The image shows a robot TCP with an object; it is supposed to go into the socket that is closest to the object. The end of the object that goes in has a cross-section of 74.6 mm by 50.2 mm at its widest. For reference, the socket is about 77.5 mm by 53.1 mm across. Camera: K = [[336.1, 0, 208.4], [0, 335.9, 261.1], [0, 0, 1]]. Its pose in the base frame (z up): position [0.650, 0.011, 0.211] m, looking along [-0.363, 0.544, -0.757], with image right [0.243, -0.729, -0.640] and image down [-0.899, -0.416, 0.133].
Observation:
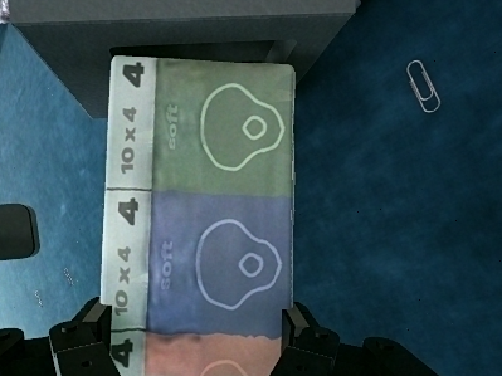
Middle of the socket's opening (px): (201, 72)
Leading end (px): (202, 89)
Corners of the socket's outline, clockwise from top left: (107, 46), (299, 39), (266, 90), (128, 97)
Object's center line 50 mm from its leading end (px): (199, 195)
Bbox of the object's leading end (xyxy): [112, 51, 294, 117]
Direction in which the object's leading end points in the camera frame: [0.03, -1.00, 0.04]
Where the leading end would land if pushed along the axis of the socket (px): (201, 67)
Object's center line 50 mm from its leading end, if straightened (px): (210, 197)

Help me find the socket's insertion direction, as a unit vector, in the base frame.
[0.91, 0.41, 0.00]

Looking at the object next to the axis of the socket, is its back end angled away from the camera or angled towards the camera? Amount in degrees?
Towards, 9°

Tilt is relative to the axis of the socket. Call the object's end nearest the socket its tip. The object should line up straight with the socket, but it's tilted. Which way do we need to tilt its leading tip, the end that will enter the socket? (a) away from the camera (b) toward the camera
b

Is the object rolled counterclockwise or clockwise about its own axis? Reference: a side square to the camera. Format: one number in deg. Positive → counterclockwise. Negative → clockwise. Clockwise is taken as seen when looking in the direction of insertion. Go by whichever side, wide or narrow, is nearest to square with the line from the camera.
0

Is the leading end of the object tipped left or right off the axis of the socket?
Right

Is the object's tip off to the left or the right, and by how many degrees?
The right, 6°

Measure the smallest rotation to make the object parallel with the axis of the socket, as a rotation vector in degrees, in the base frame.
[4, -10, -1]

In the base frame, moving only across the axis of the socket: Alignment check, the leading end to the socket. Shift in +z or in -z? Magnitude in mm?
-z, 3.7 mm

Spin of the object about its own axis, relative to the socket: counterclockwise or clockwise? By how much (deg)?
Counterclockwise, 3°

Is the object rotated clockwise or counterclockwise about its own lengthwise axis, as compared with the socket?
Counterclockwise

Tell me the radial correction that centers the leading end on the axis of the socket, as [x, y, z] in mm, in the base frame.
[-1.3, 2.9, -3.7]

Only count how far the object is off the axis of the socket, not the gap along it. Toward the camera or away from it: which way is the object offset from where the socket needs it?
Toward

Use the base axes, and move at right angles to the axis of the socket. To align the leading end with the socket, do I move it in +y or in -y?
+y
